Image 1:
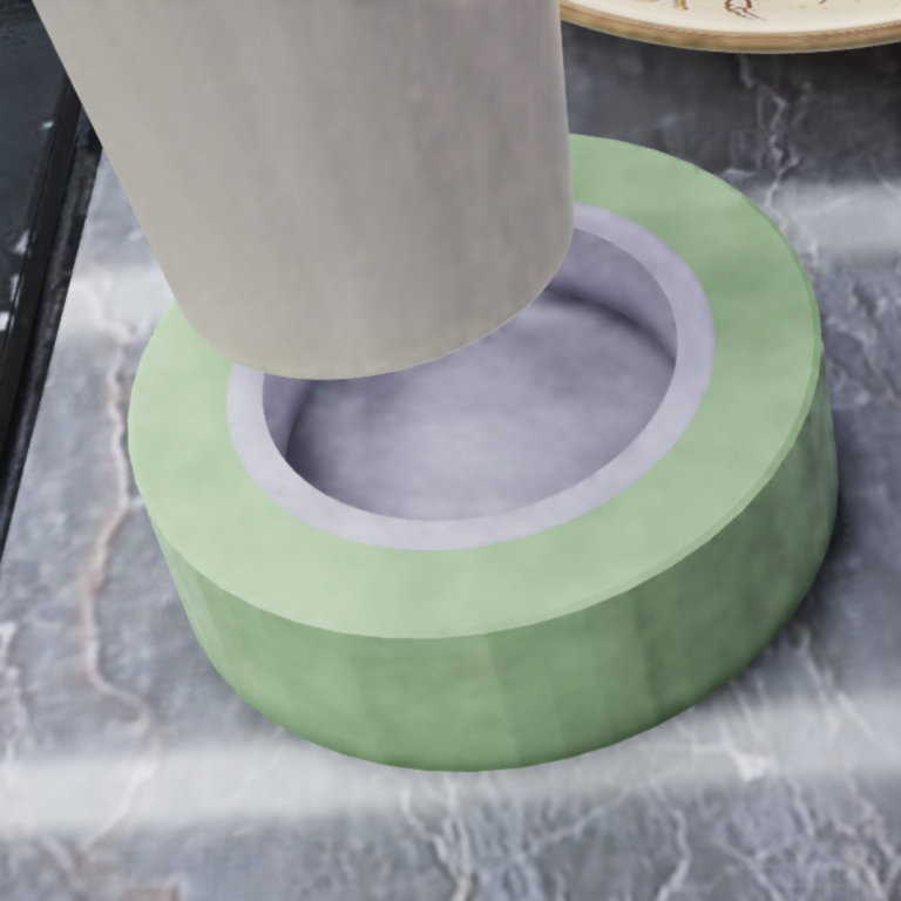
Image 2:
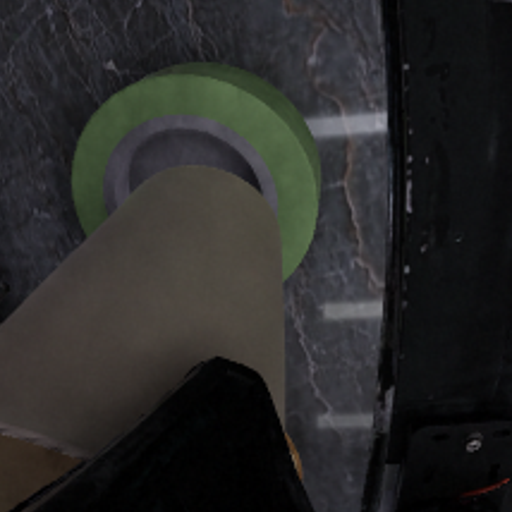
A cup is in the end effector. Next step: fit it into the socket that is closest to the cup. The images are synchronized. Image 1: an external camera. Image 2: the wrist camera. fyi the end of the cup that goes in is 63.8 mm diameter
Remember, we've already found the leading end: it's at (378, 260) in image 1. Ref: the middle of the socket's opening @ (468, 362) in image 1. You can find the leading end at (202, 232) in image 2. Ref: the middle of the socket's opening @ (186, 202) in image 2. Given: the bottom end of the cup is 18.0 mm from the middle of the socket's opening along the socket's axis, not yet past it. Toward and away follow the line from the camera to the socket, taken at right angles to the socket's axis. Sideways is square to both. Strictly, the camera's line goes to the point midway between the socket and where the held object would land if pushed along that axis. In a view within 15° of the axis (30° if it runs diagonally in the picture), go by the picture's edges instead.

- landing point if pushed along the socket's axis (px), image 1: (401, 344)
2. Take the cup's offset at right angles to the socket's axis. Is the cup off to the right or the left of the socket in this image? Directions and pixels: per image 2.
The right
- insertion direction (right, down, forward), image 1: [0.18, 0.68, 0.71]
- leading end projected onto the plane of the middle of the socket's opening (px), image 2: (213, 213)
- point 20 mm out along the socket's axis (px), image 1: (444, 267)
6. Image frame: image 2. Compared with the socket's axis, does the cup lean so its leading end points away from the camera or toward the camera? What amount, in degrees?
5° toward
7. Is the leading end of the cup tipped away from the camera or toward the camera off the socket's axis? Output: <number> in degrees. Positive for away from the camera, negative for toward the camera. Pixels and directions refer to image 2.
-5
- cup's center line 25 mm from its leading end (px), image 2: (187, 271)
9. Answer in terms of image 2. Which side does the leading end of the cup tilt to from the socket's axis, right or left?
left
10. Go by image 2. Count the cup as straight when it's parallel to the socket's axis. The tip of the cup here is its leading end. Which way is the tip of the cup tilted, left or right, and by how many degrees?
Left, 5 degrees
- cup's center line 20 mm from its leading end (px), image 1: (349, 151)
